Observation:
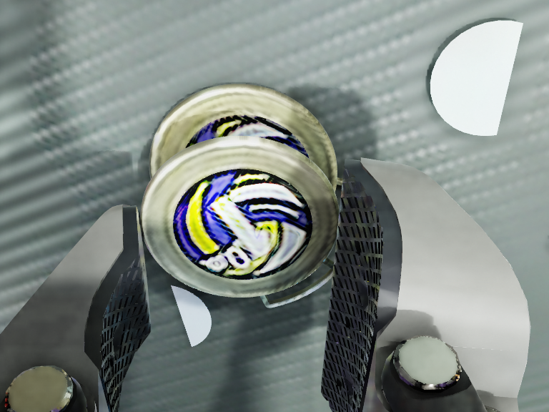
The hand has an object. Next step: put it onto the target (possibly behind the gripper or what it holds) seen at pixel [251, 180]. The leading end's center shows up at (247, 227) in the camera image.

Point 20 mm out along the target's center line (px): (241, 234)
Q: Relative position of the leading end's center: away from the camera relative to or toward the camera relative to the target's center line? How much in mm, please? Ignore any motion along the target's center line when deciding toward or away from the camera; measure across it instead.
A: 5.3 mm away
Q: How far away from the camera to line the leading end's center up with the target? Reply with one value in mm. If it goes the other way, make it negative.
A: -5.3
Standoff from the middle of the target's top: 9.6 mm
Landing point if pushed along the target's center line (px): (251, 202)
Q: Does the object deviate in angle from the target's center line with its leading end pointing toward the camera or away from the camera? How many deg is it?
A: 3° toward
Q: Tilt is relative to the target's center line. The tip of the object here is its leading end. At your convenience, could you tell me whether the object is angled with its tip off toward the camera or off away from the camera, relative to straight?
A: Toward
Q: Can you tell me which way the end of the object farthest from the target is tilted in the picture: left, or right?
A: Right
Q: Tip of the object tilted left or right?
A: Left
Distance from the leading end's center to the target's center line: 5.3 mm
